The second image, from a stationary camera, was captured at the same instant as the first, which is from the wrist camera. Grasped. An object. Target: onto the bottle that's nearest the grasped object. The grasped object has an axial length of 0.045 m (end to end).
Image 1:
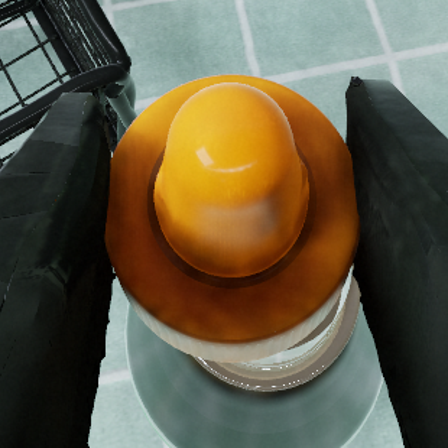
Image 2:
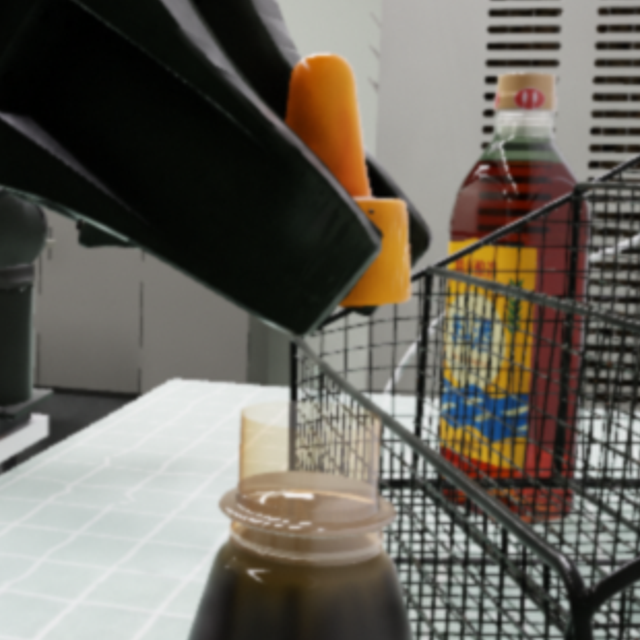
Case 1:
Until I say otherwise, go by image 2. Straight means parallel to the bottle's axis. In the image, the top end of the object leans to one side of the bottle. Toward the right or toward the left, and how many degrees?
Toward the left, 3°
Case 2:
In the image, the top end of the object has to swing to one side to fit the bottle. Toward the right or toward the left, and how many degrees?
Toward the right, 3°
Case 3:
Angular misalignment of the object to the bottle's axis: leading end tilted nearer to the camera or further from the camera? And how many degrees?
Nearer, 1°
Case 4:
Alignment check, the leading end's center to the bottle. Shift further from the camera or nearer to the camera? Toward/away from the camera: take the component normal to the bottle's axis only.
Nearer
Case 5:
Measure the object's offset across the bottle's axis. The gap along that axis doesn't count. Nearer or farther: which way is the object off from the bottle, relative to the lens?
Farther
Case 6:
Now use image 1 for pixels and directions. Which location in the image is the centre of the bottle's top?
(264, 276)
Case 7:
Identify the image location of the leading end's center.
(232, 227)
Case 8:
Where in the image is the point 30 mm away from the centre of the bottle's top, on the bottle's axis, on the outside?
(272, 232)
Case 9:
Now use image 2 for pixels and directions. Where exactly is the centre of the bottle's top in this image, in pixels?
(307, 489)
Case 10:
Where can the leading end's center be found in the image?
(323, 299)
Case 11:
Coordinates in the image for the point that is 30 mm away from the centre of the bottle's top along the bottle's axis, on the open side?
(313, 325)
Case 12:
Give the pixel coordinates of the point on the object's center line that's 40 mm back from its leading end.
(322, 79)
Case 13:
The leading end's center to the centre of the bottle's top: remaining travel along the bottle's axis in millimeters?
34 mm
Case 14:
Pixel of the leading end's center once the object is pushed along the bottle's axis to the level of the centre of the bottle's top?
(316, 482)
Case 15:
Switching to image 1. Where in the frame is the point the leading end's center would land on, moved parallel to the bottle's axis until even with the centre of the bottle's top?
(231, 278)
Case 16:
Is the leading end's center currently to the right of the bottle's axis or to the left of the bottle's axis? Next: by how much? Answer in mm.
Left, 5 mm
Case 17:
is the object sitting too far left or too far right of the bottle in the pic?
too far left
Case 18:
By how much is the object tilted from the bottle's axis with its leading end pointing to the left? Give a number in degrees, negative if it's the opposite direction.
0
